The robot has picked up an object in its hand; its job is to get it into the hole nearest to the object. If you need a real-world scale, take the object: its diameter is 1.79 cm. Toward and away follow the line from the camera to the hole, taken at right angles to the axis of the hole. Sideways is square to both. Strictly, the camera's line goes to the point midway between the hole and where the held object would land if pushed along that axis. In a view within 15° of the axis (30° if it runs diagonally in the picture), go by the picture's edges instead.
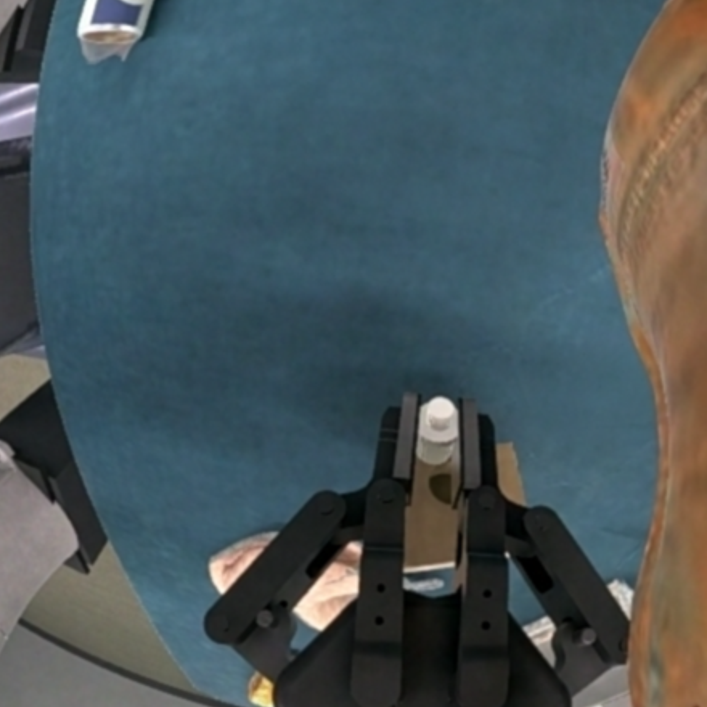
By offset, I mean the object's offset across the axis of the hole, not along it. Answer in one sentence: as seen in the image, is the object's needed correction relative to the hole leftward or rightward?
Its needed correction is rightward.
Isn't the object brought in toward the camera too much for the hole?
No
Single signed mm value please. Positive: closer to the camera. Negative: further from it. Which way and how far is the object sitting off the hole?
-2.8
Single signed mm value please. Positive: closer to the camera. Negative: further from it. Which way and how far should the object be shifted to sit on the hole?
2.8
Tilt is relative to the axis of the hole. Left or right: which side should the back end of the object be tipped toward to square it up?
Right
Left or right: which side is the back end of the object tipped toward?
Left
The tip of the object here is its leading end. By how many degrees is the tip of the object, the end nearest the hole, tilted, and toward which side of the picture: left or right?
8° to the right
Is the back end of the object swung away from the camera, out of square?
Yes
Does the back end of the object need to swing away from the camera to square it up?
No
